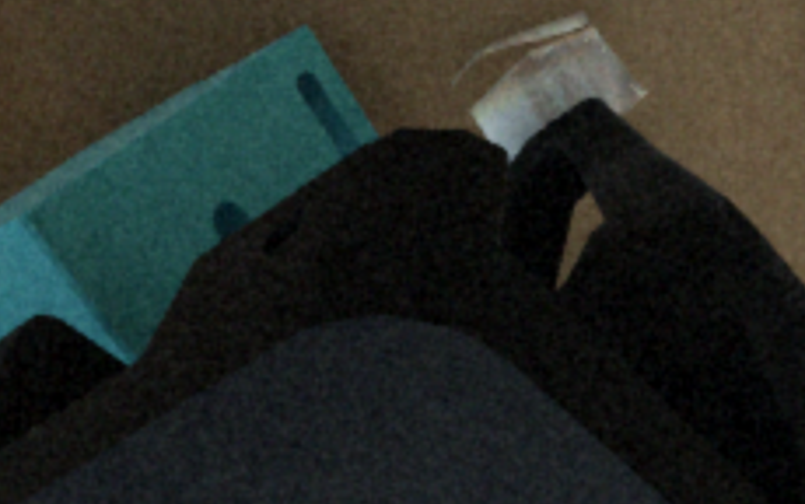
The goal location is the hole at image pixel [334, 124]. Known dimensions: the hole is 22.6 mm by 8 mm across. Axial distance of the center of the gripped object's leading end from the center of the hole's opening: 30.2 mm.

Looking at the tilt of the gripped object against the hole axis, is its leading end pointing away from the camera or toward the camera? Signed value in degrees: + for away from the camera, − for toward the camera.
-14

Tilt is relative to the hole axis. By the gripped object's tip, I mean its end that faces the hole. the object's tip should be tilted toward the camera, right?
no

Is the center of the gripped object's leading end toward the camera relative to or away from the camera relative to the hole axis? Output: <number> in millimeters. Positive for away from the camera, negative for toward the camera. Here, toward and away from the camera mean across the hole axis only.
-9.3

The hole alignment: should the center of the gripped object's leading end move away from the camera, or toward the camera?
Away

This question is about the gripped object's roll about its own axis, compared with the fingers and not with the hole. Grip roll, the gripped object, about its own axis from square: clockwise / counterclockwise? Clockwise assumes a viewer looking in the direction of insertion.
Clockwise

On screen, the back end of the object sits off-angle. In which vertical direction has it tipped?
Up

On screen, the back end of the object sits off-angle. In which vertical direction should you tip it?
Down

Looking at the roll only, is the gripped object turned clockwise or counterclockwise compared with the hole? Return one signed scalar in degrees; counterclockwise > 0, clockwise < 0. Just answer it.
+4

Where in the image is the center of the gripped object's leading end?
[490, 142]

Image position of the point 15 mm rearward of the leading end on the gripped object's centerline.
[565, 96]

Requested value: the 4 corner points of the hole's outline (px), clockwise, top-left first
[292, 81], [309, 67], [373, 164], [359, 182]

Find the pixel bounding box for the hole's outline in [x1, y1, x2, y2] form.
[292, 67, 373, 182]

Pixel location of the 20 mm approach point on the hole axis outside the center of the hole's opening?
[421, 79]

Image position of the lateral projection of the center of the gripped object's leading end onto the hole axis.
[468, 55]

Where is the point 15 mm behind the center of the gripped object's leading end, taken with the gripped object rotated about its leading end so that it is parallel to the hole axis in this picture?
[566, 105]

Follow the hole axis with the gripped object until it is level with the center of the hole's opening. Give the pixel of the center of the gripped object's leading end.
[348, 210]

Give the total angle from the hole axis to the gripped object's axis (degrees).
15
